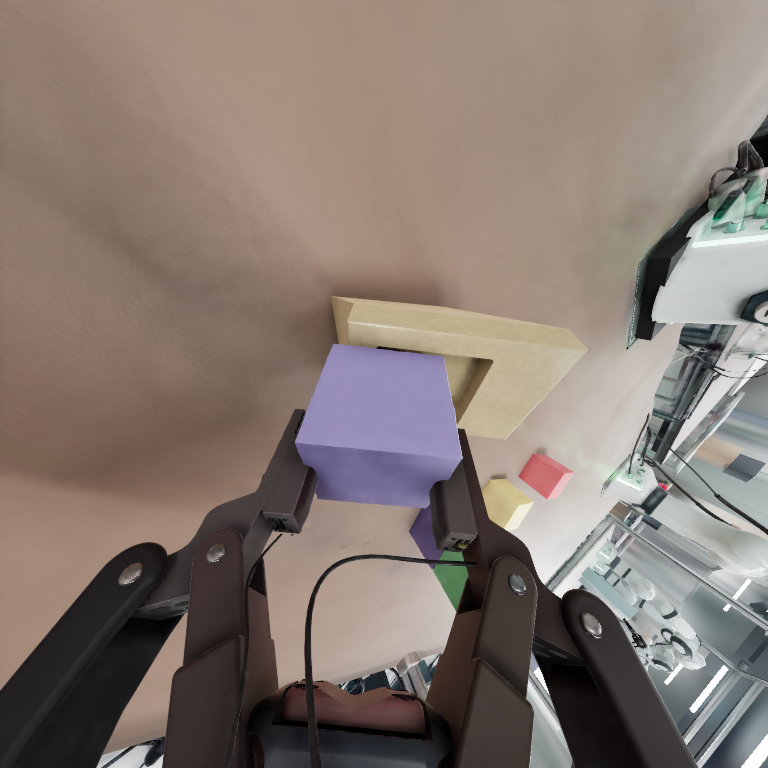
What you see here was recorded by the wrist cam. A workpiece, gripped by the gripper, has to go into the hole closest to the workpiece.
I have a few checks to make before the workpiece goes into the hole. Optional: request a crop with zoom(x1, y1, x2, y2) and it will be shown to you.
zoom(200, 200, 520, 520)
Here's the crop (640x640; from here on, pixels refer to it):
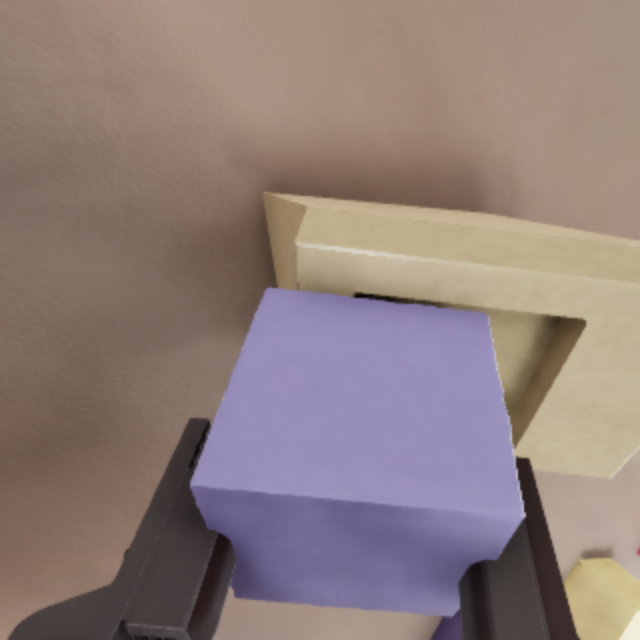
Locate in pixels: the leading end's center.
(368, 372)
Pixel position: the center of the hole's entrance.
(446, 383)
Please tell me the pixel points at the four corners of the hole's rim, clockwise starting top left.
(352, 291), (590, 319), (514, 450), (341, 430)
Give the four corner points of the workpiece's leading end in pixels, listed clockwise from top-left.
(265, 284), (490, 310), (444, 436), (277, 417)
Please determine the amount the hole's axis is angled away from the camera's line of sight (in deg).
47°
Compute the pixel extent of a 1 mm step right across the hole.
3.2
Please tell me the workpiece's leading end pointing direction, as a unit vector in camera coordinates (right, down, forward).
[0.07, -0.71, 0.70]
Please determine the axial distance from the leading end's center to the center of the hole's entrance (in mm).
2 mm
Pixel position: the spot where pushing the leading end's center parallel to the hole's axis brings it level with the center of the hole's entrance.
(369, 368)
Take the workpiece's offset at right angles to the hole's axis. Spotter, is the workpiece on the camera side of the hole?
Yes
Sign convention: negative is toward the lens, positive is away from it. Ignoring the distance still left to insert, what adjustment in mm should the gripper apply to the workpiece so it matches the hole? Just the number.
6
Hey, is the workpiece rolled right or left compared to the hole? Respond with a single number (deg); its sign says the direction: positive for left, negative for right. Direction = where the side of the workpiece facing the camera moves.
0
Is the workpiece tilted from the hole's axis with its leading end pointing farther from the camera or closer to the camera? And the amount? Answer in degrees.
0°
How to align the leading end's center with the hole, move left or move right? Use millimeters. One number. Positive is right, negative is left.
24
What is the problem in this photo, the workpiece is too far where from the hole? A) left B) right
A
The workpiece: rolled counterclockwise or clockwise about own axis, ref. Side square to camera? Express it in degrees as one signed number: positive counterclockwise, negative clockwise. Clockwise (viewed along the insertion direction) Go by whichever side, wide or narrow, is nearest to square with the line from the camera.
-1
